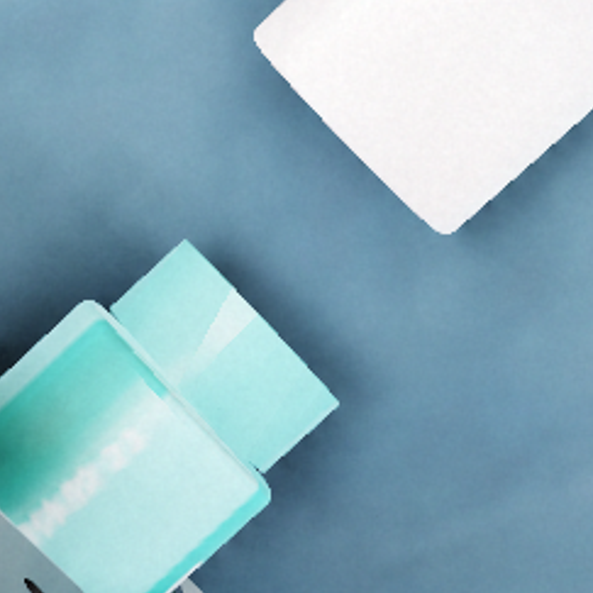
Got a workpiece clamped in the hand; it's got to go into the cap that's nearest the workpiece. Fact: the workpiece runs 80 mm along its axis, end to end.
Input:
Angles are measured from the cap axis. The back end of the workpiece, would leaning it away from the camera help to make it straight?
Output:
Yes

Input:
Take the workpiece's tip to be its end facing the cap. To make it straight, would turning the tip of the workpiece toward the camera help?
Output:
Yes

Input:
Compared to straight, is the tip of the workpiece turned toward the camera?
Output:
No

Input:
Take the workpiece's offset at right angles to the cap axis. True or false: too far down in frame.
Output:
True
